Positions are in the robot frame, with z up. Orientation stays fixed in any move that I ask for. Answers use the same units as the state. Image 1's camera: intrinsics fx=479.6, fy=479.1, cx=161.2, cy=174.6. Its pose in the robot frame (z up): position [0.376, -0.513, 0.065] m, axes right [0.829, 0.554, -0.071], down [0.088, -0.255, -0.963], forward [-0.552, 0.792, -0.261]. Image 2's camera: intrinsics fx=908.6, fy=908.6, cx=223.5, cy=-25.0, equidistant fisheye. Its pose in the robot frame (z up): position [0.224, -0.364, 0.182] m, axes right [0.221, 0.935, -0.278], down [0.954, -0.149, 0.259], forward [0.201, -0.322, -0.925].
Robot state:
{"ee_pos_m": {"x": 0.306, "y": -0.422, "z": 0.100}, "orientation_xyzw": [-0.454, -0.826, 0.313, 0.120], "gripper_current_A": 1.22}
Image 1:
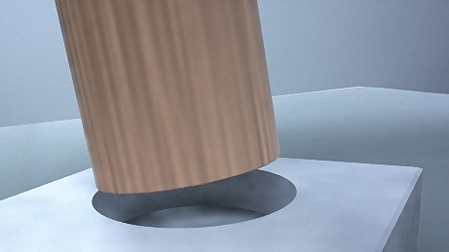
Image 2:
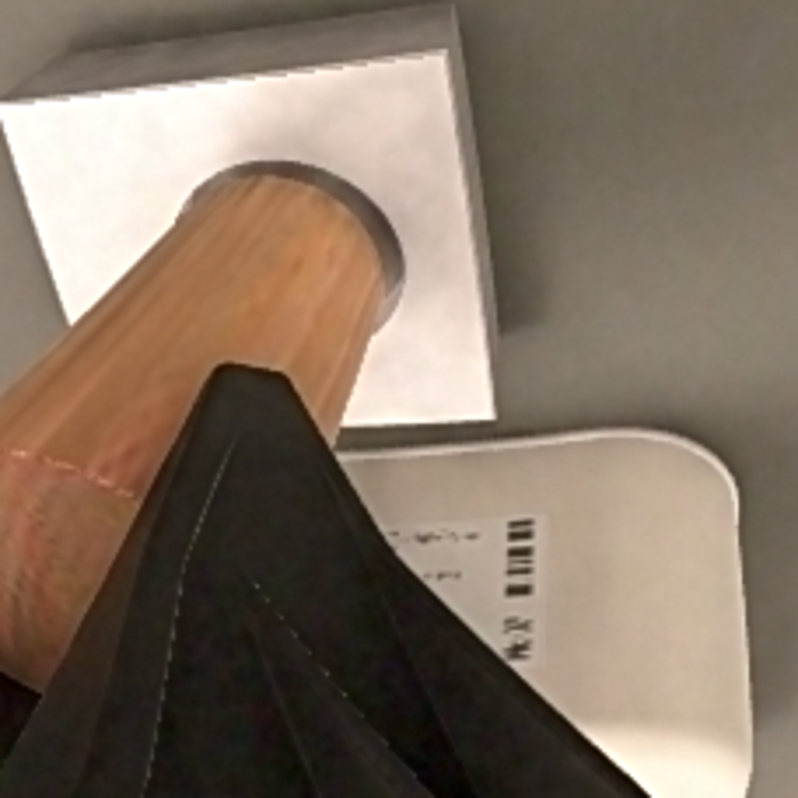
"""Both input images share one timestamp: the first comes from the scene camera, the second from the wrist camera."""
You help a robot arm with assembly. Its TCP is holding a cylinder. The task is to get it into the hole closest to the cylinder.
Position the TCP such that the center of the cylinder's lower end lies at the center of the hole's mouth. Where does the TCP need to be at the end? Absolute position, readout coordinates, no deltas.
{"x": 0.307, "y": -0.421, "z": 0.094}
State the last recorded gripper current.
1.22 A
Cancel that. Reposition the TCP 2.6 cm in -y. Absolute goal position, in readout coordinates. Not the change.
{"x": 0.306, "y": -0.448, "z": 0.100}
